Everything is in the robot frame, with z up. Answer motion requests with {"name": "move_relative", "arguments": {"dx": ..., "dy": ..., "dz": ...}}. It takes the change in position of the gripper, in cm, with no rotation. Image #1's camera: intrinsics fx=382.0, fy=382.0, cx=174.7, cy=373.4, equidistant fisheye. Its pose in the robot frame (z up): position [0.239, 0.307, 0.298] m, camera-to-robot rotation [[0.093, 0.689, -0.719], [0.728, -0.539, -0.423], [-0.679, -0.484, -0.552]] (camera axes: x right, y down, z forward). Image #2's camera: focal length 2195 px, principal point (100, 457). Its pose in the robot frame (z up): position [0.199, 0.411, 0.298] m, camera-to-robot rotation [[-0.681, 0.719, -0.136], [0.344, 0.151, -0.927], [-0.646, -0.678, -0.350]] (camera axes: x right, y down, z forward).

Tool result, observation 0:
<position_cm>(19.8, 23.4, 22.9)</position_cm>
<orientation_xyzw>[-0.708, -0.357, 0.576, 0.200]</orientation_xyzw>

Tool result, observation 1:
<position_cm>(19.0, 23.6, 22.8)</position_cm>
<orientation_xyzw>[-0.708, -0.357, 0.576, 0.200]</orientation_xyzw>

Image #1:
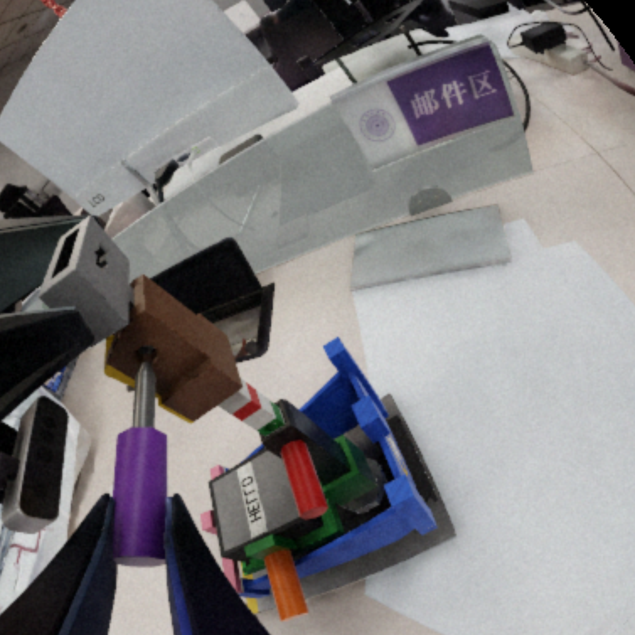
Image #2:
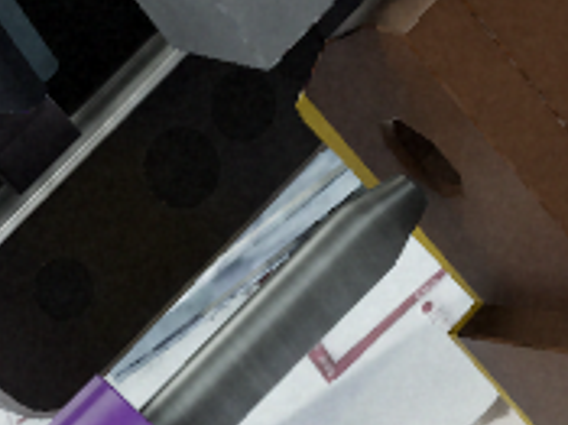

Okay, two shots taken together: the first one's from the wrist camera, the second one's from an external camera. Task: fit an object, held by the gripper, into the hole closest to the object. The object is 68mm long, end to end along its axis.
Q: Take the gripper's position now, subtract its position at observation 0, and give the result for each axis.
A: (-0.8, 0.2, -0.1)
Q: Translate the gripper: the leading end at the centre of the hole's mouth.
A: {"name": "move_relative", "arguments": {"dx": -0.1, "dy": 0.3, "dz": 0.2}}
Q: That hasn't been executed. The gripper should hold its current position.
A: {"name": "move_relative", "arguments": {"dx": 0.0, "dy": 0.0, "dz": 0.0}}
